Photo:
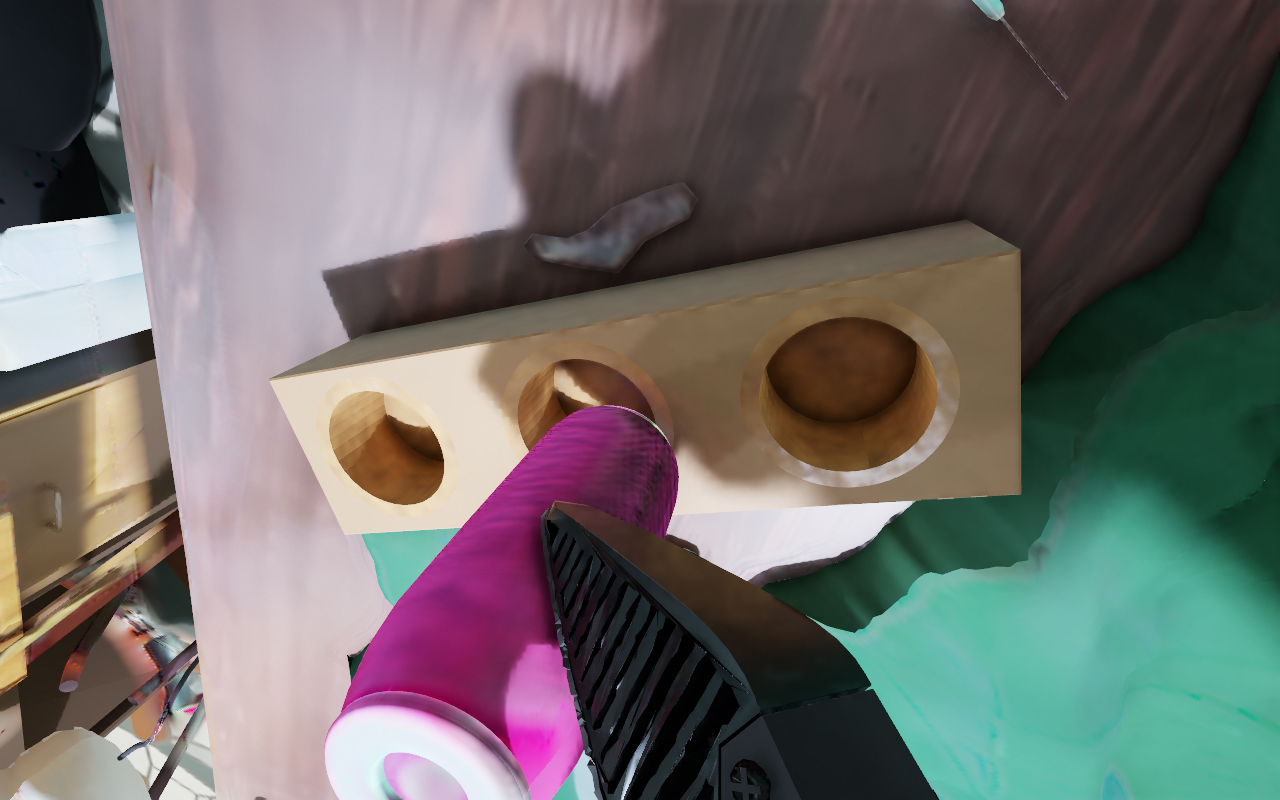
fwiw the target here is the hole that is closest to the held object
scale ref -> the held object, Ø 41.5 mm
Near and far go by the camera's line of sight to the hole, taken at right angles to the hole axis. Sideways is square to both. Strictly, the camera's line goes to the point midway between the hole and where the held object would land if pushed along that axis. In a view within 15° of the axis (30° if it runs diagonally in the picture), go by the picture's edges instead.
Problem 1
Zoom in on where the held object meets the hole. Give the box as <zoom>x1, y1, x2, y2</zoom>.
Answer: <zoom>220, 200, 820, 800</zoom>
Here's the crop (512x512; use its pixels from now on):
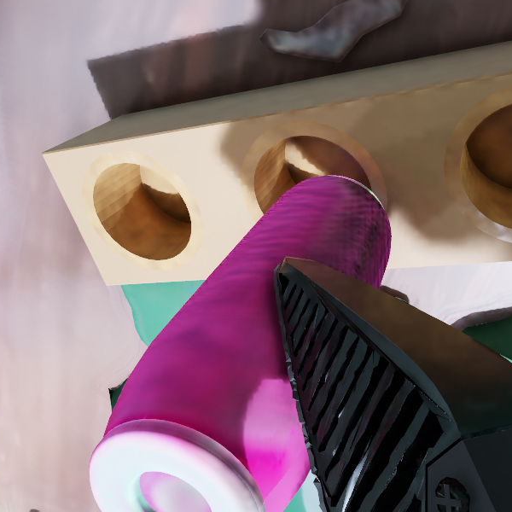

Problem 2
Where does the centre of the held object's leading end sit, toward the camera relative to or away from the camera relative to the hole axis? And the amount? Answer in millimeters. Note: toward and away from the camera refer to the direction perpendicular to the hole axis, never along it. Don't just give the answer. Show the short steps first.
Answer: Leading end at [337, 224], hole at [311, 194]
Gap along the axis ≈ 4.5 mm
Pushed straight in, it lands at [340, 217]
Its miss has a component of 4.2 px away from the camera
Scale that way ≈ 2.36 px/mm
Offset = 4.2 / 2.36 = 1.8 mm
Answer: 1.8 mm away

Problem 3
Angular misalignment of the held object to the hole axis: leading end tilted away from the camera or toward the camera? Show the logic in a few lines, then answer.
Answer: Leading end at [337, 224]
50 mm back along its center line: [287, 308]
If it were straight, that would be at [283, 319]
The difference has a component of 11.1 px toward the camera
At about 2.84 px/mm, that's 11.1 / 2.84 = 3.9 mm
Its back end leans asin(3.9 / 50) = 4° that way, so its leading end points away from the camera
Answer: Away

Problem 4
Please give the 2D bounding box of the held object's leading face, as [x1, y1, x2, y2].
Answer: [287, 174, 389, 270]

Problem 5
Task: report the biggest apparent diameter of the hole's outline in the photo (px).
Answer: 125

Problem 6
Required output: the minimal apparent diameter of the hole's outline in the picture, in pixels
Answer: 105

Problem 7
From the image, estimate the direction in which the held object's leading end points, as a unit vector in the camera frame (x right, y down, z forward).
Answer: [0.22, -0.34, 0.92]

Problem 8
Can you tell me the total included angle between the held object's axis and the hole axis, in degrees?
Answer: 5
